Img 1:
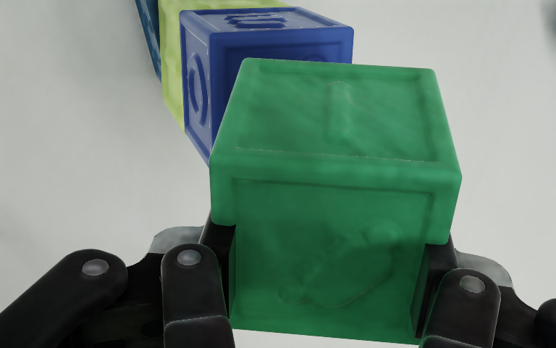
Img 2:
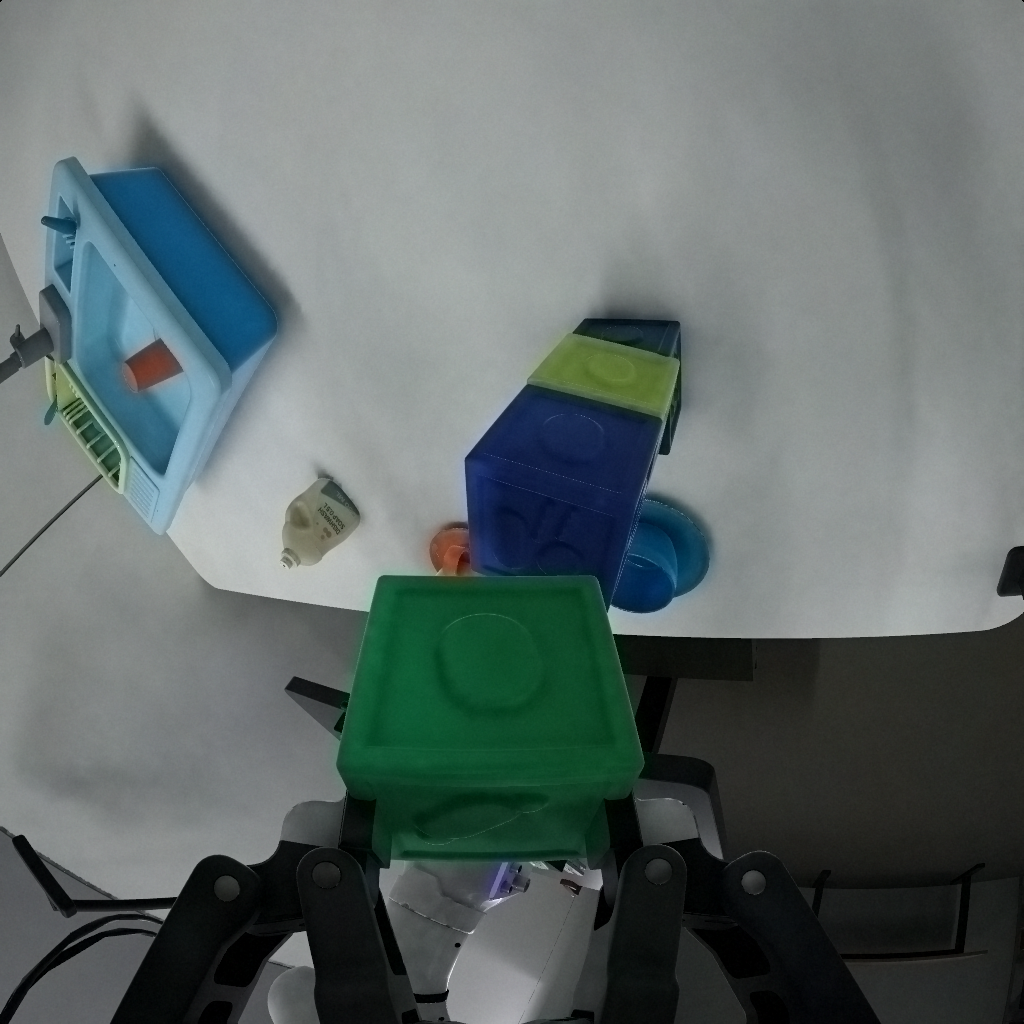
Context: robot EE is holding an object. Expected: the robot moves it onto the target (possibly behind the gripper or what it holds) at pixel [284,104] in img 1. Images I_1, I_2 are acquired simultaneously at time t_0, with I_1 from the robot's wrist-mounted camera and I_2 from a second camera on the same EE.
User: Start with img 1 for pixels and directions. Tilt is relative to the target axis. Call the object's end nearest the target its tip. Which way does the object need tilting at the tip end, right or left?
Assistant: Left

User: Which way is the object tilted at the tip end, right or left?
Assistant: Right

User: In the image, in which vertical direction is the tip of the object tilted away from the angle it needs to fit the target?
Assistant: Up
